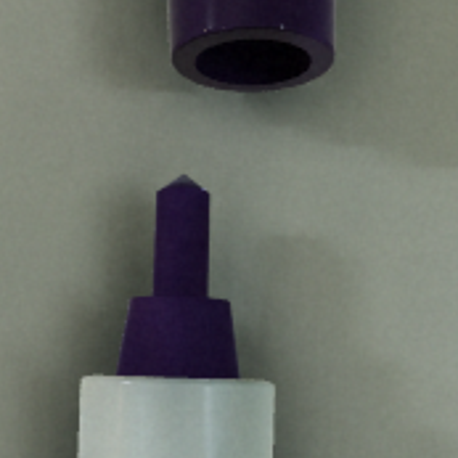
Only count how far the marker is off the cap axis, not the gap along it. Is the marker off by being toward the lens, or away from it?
Away from the lens, 2 mm.
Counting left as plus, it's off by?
7 mm
